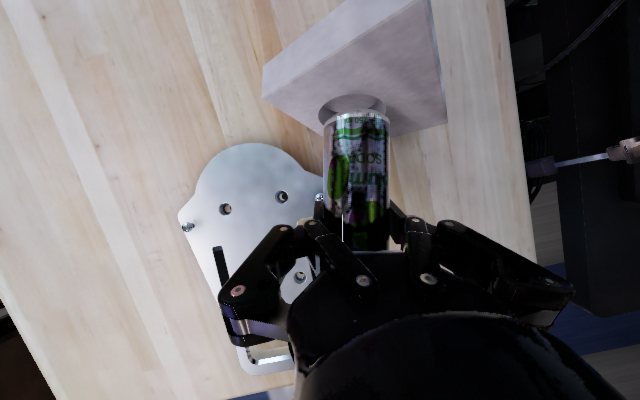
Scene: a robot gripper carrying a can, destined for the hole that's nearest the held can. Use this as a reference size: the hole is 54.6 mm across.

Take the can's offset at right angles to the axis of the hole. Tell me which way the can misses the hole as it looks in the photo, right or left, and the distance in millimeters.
Right, 3.7 millimeters

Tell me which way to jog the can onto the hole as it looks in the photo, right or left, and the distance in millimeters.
Left, 3.7 millimeters

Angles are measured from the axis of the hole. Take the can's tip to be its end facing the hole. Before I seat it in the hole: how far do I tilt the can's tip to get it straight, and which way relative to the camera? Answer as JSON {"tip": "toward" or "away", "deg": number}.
{"tip": "away", "deg": 7}

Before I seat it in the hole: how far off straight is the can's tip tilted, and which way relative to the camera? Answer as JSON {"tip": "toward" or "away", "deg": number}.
{"tip": "toward", "deg": 7}

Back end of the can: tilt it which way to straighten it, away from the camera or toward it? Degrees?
Toward the camera, 7°
